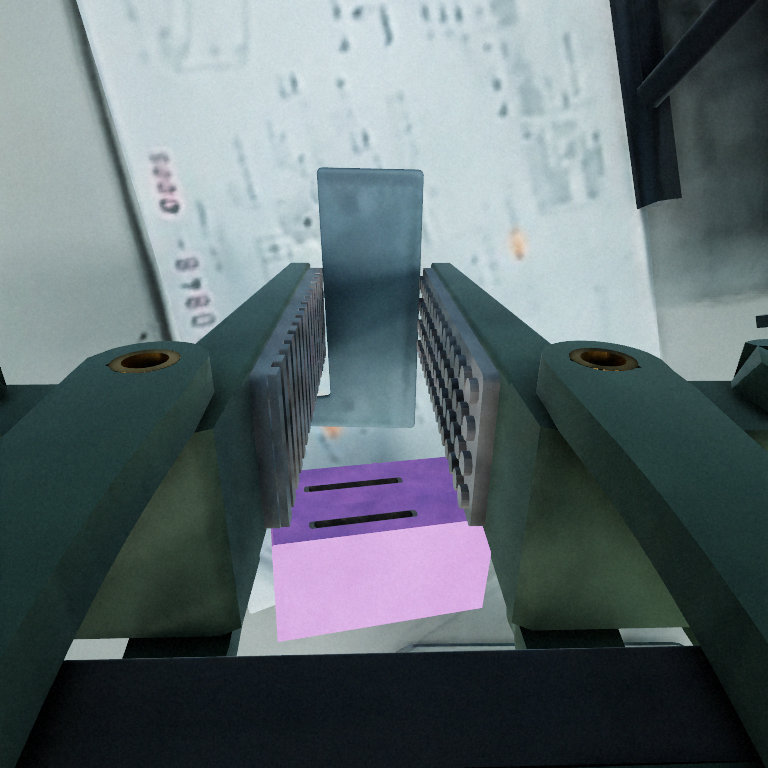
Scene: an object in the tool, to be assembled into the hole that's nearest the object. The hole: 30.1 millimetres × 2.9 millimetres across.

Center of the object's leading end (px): [361, 426]
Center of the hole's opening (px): [364, 519]
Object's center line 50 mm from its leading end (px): [366, 239]
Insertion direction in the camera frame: [-0.04, 0.91, 0.41]
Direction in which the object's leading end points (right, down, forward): [-0.04, 0.89, 0.46]
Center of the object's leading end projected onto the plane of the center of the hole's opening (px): [359, 522]
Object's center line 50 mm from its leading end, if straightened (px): [366, 237]
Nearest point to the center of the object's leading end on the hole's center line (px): [367, 424]
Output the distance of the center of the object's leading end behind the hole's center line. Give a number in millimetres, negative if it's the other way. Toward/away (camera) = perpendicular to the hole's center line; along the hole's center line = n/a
-1.6
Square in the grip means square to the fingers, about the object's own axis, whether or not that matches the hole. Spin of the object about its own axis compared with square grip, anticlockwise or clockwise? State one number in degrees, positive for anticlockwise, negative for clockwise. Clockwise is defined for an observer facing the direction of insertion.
-1
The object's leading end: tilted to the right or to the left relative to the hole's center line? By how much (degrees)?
0°
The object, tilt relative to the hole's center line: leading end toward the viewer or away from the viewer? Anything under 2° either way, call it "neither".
Away
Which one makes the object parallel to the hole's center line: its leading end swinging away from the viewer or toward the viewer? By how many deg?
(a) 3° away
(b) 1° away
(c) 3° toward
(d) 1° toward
c
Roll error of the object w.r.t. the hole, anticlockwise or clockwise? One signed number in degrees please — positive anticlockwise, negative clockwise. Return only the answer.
-12
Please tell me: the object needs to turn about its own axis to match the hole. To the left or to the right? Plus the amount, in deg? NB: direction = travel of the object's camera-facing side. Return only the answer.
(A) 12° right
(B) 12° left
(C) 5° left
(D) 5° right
A
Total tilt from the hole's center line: 3°
